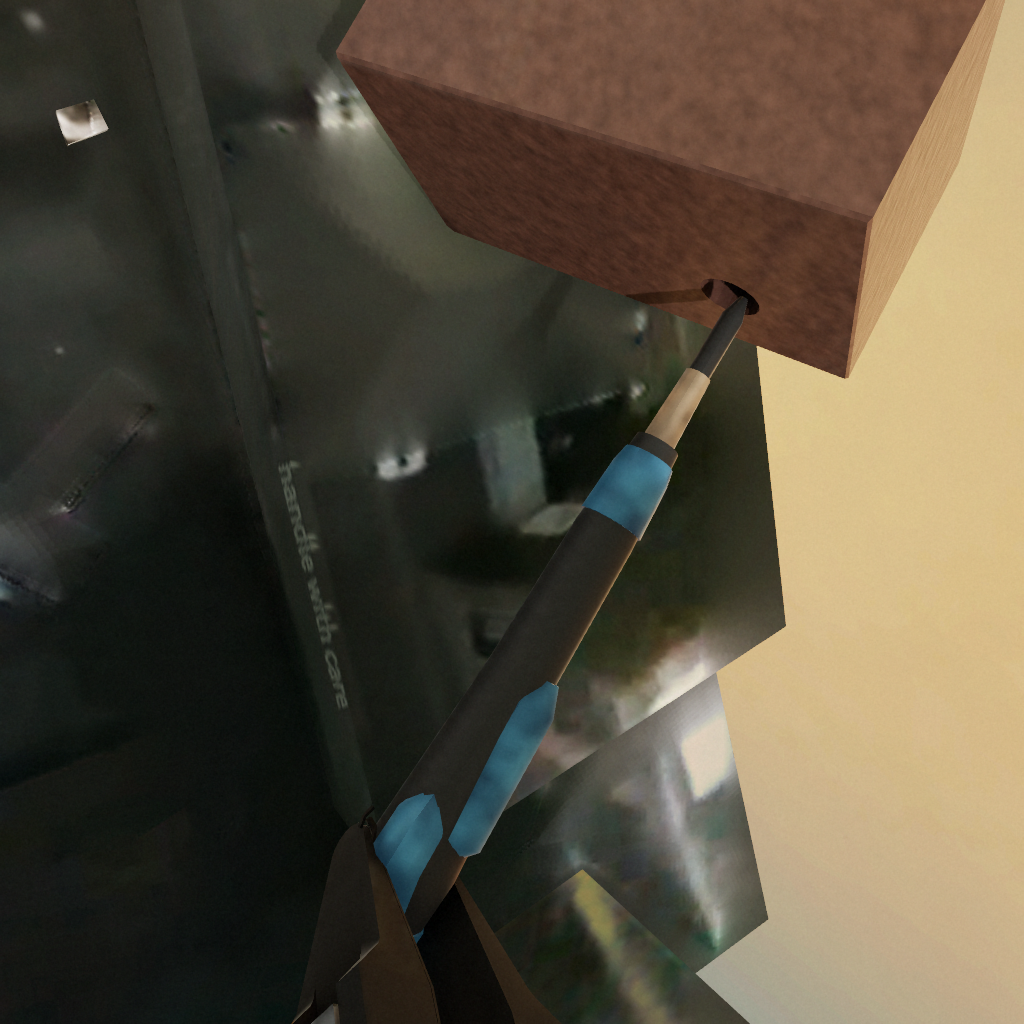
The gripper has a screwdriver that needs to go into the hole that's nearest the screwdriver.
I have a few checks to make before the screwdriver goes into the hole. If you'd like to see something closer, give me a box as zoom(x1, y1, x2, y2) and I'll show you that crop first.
zoom(570, 200, 840, 470)
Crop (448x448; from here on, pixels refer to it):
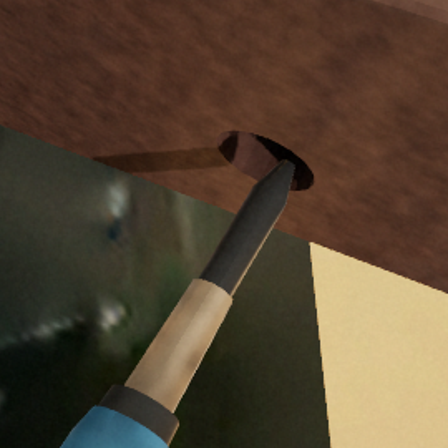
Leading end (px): (288, 163)
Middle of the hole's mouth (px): (264, 161)
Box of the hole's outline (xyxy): [216, 130, 314, 190]
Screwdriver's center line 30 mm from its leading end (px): (145, 404)
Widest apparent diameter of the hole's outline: 106 px
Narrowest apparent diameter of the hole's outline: 42 px
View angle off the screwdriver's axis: 67 deg
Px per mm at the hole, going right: 9.2
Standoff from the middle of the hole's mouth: 0.17 cm
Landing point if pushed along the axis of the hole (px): (295, 150)
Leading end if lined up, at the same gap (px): (257, 174)
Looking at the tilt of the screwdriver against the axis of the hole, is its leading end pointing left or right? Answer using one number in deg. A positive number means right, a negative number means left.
3
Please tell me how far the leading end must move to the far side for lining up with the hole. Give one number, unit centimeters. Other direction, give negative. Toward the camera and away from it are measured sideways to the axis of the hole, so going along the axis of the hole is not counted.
0.62
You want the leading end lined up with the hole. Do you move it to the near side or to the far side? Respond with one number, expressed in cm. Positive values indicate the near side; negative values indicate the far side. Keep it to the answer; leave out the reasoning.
-0.62
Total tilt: 3 deg
